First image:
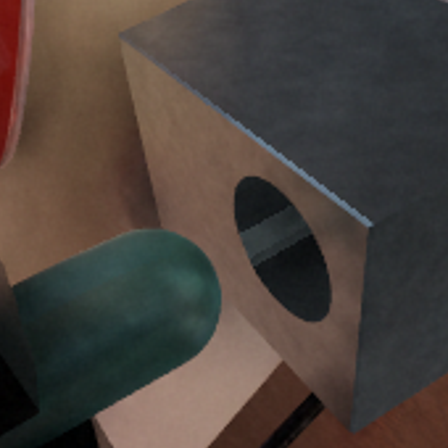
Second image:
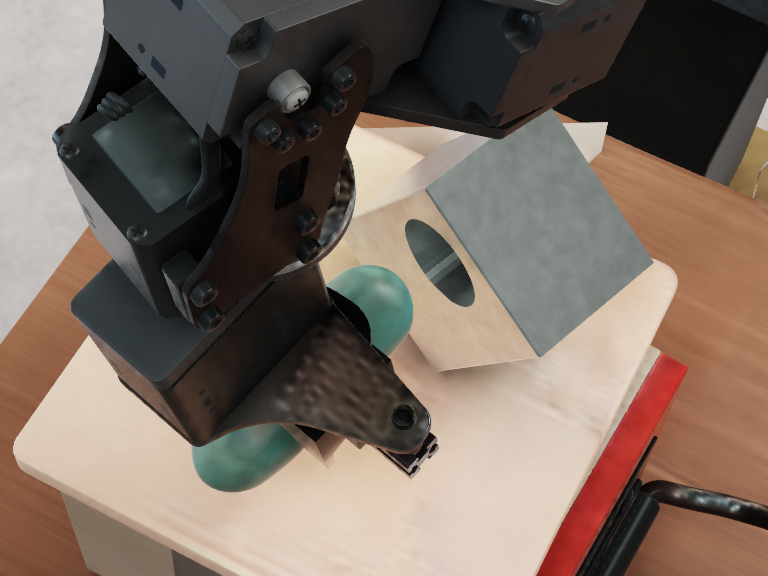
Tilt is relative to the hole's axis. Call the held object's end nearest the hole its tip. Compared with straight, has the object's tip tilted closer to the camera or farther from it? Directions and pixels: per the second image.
Closer to the camera.
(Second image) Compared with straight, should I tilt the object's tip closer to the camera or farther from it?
Farther from the camera.
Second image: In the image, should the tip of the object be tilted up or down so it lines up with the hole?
down
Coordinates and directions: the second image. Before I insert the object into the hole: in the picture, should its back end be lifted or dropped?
Lifted
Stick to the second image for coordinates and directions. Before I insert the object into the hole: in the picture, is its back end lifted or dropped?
Dropped
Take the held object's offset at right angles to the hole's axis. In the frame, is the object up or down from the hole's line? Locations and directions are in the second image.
It's up from the line in the frame.
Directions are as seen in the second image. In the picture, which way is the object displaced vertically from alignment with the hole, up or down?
Up
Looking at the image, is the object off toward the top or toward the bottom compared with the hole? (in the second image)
It's off toward the top of the image.
